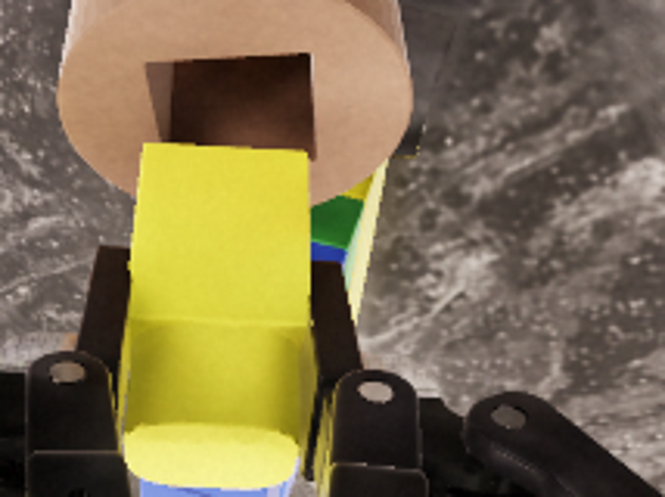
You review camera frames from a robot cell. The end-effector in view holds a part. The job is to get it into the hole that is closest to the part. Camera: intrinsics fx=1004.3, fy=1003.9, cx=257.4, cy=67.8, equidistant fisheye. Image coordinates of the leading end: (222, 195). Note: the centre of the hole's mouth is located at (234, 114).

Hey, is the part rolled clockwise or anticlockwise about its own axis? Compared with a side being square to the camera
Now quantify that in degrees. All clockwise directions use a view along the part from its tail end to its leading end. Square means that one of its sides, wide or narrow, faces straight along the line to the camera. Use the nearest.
1° clockwise

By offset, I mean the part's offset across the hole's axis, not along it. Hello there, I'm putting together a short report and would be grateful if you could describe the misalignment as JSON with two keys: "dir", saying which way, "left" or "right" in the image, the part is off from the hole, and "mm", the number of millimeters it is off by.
{"dir": "left", "mm": 2.2}

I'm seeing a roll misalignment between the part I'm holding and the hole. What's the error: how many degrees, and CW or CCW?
8° CW

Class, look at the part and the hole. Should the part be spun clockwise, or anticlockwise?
anticlockwise

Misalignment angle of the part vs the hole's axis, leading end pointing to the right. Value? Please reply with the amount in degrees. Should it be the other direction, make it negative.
1

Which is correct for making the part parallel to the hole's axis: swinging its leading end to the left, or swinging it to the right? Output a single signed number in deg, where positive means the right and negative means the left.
-1

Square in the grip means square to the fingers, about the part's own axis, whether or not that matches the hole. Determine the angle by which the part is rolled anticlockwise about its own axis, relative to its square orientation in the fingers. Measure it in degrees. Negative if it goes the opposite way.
2

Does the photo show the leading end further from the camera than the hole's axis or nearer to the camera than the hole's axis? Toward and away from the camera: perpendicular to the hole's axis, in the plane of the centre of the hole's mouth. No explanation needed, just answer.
further

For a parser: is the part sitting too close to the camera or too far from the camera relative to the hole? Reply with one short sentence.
It is too far from the camera.
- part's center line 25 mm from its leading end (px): (217, 304)
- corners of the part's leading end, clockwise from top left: (143, 141), (308, 150), (293, 243), (146, 235)
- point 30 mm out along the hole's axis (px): (234, 238)
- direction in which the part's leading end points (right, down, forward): [0.02, -0.72, 0.70]
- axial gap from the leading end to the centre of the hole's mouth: 12.4 mm
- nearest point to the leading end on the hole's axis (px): (234, 163)
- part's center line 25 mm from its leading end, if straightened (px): (221, 303)
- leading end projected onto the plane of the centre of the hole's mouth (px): (223, 147)
